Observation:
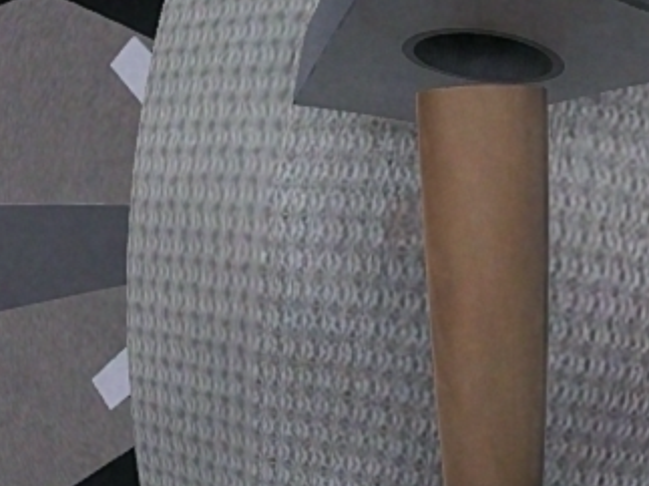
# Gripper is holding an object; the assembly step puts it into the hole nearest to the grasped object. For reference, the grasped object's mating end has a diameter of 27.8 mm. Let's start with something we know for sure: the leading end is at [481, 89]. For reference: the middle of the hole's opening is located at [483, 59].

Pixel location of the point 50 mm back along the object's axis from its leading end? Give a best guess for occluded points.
[489, 309]
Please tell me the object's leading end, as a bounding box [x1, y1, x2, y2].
[415, 84, 547, 94]
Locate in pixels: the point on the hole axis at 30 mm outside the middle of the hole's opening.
[464, 200]
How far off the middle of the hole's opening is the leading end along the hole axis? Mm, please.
5 mm
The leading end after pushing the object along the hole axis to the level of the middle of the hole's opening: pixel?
[484, 66]
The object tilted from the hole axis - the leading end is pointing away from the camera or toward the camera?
toward
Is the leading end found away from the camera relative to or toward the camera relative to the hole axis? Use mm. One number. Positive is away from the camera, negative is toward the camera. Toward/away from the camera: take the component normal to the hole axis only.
5
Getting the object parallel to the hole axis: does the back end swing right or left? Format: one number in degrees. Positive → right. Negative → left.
-9
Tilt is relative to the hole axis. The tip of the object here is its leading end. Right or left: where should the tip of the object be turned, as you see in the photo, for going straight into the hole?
right
